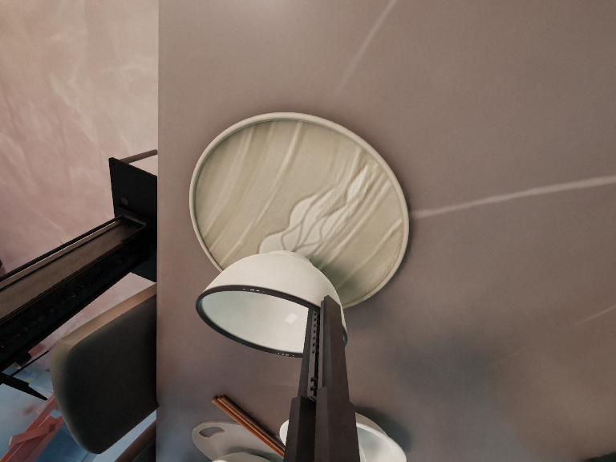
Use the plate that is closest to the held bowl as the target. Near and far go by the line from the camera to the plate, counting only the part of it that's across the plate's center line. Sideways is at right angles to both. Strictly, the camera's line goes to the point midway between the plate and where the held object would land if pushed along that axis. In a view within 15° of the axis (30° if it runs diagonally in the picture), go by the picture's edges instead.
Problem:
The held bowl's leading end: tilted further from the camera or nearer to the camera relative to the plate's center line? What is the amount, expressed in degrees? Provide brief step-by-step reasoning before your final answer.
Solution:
Leading end at (288, 266)
50 mm back along its center line: (273, 318)
If it were straight, that would be at (270, 308)
The difference has a component of 10.7 px further from the camera
At about 0.86 px/mm, that's 10.7 / 0.86 = 12.4 mm
Its back end leans asin(12.4 / 50) = 14° that way, so its leading end points nearer to the camera
Answer: 14° nearer

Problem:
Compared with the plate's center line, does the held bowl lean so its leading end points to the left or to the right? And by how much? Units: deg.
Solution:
7° left

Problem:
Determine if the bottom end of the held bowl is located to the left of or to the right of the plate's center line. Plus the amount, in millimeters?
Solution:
10.4 mm right

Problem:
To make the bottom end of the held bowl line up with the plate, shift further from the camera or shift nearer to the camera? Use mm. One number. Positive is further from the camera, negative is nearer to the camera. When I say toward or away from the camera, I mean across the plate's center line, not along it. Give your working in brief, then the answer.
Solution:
Leading end at (288, 266), plate at (290, 234)
Gap along the axis ≈ 15.7 mm
Pushed straight in, it lands at (292, 256)
Its miss has a component of 18.9 px further from the camera
Scale that way ≈ 0.85 px/mm
Offset = 18.9 / 0.85 = 22.2 mm
Answer: -22.2
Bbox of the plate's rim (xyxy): [192, 118, 404, 311]
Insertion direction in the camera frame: [0.20, -0.50, 0.85]
